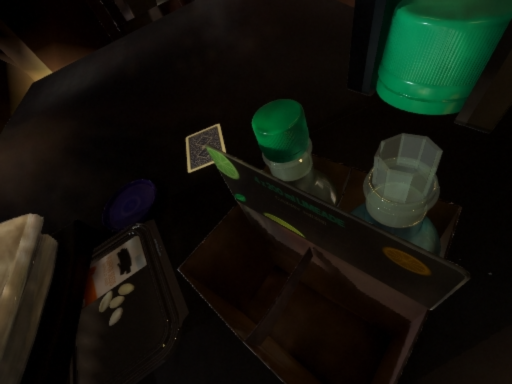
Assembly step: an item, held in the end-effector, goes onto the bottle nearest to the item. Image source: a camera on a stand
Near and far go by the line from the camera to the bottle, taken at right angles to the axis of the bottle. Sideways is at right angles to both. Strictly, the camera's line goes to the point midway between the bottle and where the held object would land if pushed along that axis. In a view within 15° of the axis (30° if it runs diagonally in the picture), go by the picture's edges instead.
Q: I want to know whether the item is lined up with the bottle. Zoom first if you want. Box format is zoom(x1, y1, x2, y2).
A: zoom(252, 0, 512, 260)
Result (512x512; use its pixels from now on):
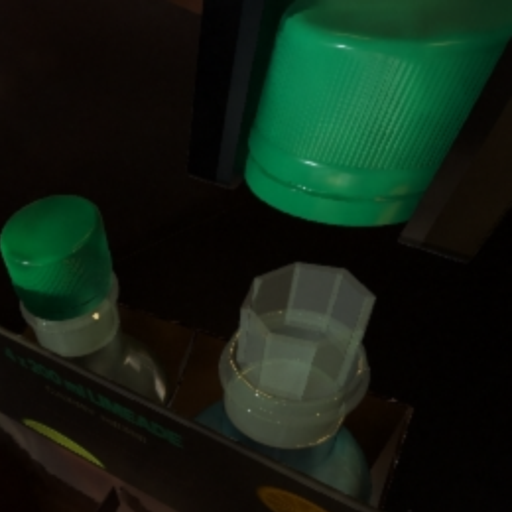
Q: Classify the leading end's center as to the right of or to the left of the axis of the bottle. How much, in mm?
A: Right, 0.5 mm
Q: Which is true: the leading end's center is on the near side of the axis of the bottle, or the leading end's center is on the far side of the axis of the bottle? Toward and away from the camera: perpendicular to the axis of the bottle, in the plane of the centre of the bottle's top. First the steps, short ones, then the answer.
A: Leading end at [340, 175], bottle at [305, 302]
Gap along the axis ≈ 23.7 mm
Pushed straight on, it lands at [311, 295]
Its miss has a component of 8.1 px to the far side
Scale that way ≈ 4.31 px/mm
Offset = 8.1 / 4.31 = 1.9 mm
So: Far side
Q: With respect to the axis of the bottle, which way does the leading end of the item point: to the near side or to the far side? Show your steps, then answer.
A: If it were straight, the item would be seen about 55° from end-on
It's seen about 63° from end-on
Its rear end leans 63 - 55 = 8° to the far side, so its leading end points to the near side
So: Near side
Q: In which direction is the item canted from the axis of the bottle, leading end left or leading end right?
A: Left
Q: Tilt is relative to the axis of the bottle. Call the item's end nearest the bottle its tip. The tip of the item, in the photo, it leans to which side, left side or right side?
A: left
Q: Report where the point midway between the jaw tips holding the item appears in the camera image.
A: [344, 176]
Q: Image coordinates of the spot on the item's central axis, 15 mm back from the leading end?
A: [389, 51]
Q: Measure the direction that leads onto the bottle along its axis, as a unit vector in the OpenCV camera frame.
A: [0.30, 0.57, 0.77]
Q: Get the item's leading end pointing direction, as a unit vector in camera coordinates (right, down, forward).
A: [0.14, 0.64, 0.76]
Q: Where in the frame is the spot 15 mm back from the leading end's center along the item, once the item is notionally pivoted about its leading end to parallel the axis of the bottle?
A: [369, 60]
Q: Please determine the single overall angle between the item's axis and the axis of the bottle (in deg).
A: 10°
